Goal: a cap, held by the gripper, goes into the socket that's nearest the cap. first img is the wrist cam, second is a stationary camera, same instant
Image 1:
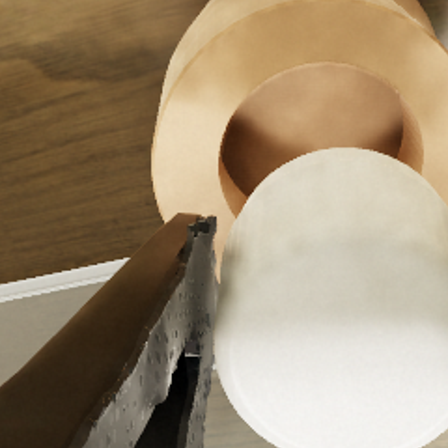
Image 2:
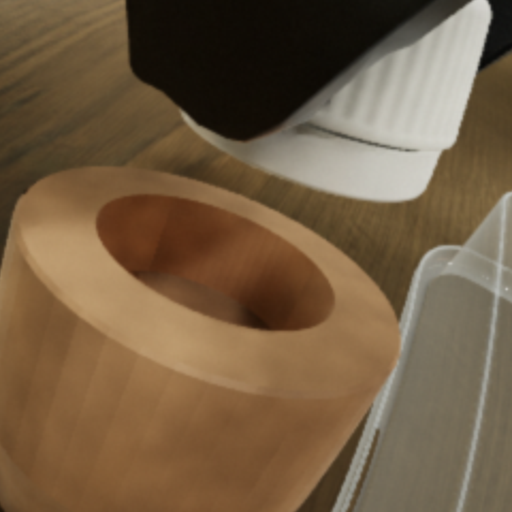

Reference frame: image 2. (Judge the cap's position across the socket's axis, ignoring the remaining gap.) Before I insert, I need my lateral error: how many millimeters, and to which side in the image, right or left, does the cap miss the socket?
4 mm, right
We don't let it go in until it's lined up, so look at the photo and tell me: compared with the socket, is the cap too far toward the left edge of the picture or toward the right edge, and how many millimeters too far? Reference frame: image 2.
Toward the right edge, 4 mm
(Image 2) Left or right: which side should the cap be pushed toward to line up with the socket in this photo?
left
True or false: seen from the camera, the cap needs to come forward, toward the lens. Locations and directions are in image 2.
False
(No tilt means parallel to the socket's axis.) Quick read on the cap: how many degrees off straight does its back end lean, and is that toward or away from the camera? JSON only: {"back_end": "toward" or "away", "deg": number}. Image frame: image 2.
{"back_end": "toward", "deg": 7}
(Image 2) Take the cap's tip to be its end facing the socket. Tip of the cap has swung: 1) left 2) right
2
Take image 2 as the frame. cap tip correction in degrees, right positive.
-3
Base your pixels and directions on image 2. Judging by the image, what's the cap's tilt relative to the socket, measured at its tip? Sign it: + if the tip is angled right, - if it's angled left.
3°
